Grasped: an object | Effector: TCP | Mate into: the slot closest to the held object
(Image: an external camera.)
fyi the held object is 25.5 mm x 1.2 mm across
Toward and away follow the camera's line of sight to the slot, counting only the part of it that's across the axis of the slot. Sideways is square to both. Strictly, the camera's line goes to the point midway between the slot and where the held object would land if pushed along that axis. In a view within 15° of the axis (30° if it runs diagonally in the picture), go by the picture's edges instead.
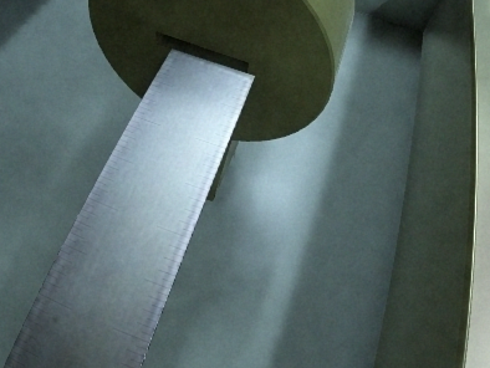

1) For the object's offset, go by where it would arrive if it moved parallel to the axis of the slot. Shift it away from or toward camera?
Away
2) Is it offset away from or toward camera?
Toward
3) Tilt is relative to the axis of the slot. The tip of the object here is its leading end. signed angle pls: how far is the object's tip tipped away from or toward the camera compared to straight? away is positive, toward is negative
-1.6°
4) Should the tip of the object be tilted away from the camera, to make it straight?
Yes
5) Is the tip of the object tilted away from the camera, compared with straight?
No
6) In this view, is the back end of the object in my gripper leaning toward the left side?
No
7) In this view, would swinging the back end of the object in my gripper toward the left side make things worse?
No
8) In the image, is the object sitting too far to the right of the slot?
Yes
